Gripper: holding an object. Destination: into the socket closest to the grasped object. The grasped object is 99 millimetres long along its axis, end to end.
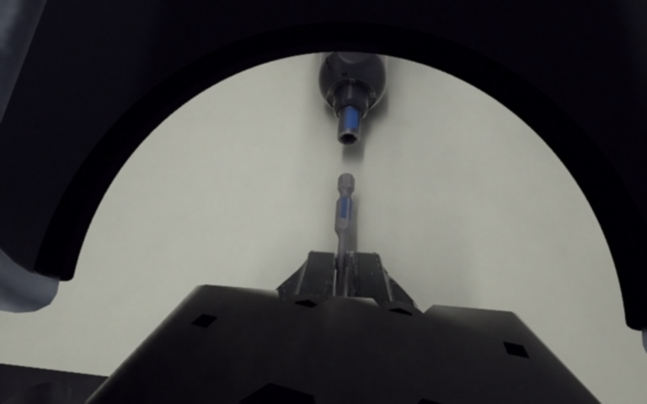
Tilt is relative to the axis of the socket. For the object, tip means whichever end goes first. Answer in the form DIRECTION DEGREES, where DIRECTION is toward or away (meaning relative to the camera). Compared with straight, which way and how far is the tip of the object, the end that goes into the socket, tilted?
away 4.6
